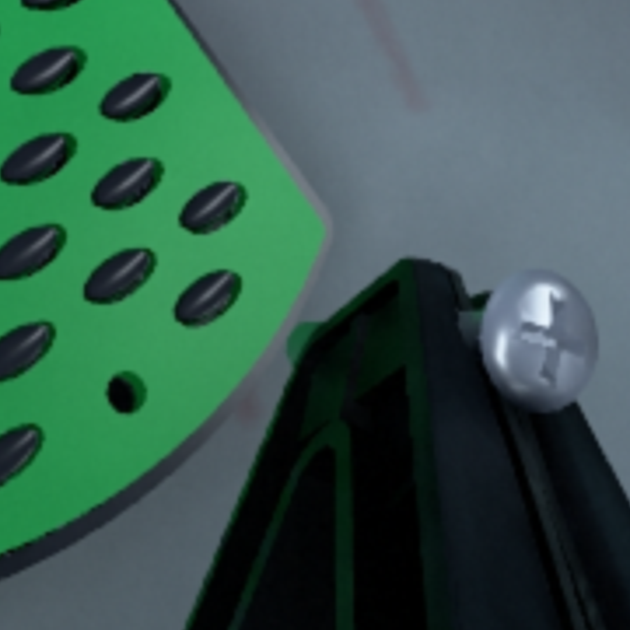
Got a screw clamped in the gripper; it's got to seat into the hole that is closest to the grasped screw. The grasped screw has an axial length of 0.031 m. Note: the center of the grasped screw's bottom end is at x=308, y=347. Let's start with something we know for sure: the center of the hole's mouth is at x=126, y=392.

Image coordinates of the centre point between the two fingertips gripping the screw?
x=411, y=340
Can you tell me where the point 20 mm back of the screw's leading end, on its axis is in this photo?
x=451, y=342
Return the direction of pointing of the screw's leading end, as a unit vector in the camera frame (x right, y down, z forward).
[-0.46, 0.24, 0.85]
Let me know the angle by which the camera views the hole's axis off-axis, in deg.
21.4
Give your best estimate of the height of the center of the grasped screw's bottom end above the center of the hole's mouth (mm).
47
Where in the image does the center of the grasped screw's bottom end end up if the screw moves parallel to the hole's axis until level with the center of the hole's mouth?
x=103, y=438
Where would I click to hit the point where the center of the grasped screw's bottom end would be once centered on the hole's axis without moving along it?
x=333, y=289
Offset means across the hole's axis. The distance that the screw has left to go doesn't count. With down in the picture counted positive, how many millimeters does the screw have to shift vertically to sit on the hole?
-3 mm
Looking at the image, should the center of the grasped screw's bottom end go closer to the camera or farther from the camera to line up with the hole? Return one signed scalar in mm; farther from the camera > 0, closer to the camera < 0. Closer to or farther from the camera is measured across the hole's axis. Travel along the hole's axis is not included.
4
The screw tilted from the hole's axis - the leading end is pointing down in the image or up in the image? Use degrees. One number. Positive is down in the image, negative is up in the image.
-9.2
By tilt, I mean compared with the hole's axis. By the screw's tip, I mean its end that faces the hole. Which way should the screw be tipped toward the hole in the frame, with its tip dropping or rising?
dropping
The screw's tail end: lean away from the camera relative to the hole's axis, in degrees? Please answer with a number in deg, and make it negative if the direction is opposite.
-3.8
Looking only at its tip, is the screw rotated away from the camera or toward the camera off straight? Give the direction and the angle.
Away from the camera, 3.8°
